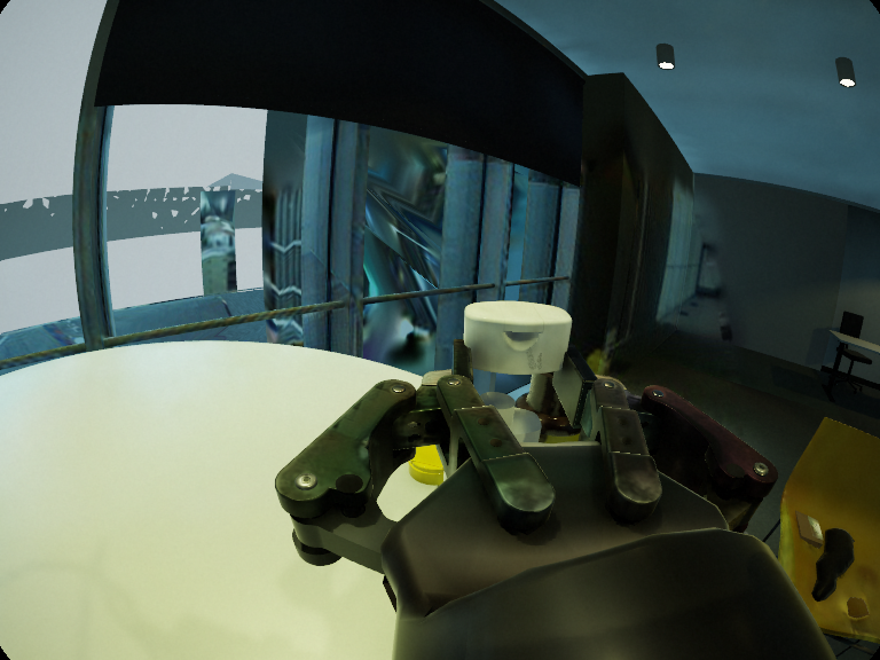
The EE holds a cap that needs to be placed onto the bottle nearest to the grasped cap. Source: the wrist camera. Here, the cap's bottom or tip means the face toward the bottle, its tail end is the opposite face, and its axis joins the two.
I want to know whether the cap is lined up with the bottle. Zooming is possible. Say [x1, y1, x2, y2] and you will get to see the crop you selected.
[480, 280, 640, 440]
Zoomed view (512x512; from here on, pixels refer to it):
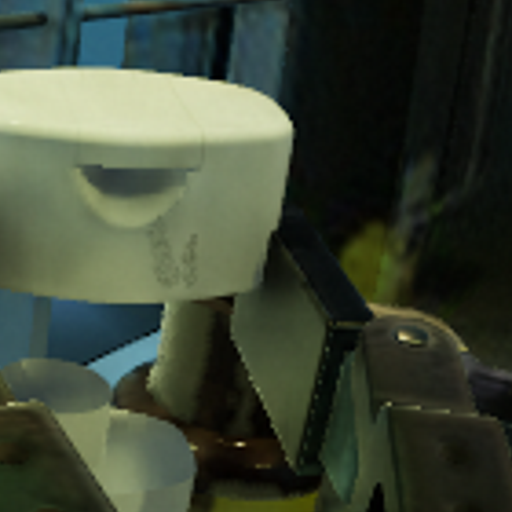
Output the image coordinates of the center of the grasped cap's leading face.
[107, 255]
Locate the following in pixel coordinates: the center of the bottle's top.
[53, 384]
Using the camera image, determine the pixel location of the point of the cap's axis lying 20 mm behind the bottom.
[121, 121]
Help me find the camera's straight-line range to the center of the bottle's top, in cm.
17.8 cm
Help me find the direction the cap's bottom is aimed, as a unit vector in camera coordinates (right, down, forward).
[-0.02, 0.93, 0.36]
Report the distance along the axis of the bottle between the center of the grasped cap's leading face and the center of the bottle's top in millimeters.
21 mm
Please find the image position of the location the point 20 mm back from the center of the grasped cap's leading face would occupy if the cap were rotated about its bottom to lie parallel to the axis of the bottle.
[122, 118]
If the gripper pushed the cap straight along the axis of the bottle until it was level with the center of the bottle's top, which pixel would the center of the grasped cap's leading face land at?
[91, 388]
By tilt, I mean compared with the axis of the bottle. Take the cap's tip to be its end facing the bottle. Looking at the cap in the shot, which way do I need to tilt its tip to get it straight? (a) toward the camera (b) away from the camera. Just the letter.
a
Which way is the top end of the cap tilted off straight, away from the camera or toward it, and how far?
Toward the camera, 5 degrees
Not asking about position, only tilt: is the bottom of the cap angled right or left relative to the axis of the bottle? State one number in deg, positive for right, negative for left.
0
